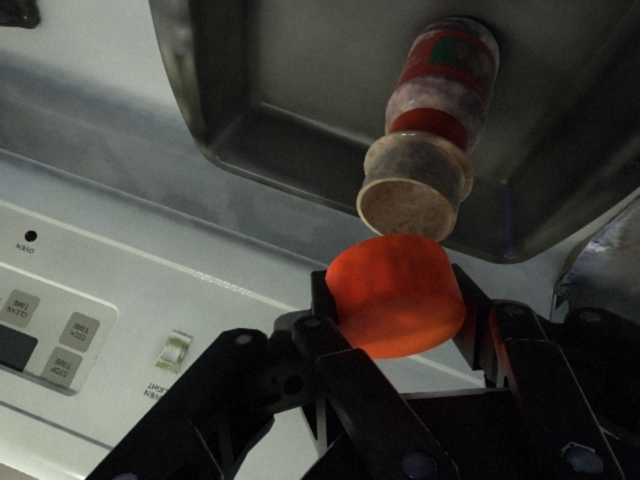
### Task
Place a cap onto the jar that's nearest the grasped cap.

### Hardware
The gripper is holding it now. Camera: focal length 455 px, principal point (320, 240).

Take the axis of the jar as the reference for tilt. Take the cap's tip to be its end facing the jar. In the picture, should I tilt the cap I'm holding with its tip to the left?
No

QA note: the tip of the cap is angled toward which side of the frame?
Left

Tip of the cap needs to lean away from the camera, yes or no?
No
